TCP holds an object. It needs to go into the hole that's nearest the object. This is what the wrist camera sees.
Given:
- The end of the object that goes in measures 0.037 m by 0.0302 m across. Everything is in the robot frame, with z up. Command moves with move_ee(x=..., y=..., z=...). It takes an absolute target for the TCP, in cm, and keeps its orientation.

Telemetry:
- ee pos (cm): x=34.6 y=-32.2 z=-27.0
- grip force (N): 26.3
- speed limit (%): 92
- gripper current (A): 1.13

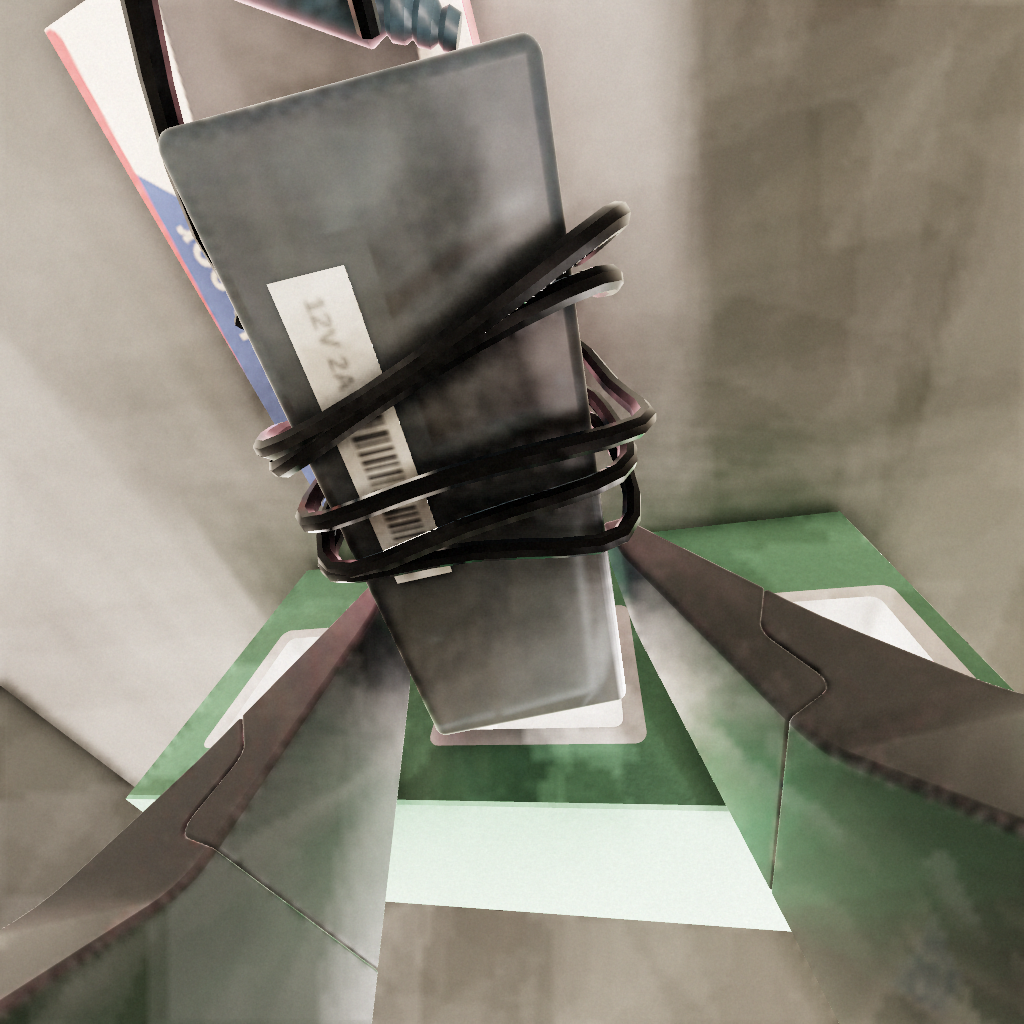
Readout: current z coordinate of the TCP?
-27.0 cm

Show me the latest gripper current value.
1.13 A

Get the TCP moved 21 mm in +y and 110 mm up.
move_ee(x=34.6, y=-30.1, z=-16.0)
